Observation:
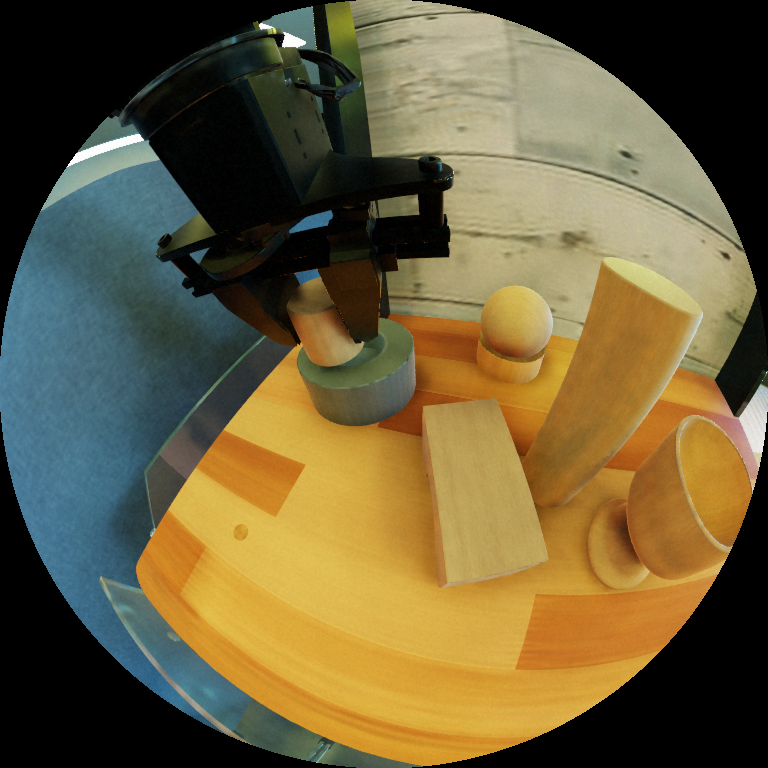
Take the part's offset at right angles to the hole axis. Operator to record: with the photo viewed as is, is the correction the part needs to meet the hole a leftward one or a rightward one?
Rightward

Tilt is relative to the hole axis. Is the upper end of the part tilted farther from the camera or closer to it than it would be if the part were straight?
closer

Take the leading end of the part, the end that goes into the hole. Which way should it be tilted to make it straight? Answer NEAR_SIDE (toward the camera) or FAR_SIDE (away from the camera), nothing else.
NEAR_SIDE

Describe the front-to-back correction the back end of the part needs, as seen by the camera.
Leaning away from the camera

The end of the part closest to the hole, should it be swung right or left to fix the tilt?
It should be swung left.

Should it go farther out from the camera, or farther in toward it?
Farther out from the camera, 5.7 mm.

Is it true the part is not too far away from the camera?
Yes
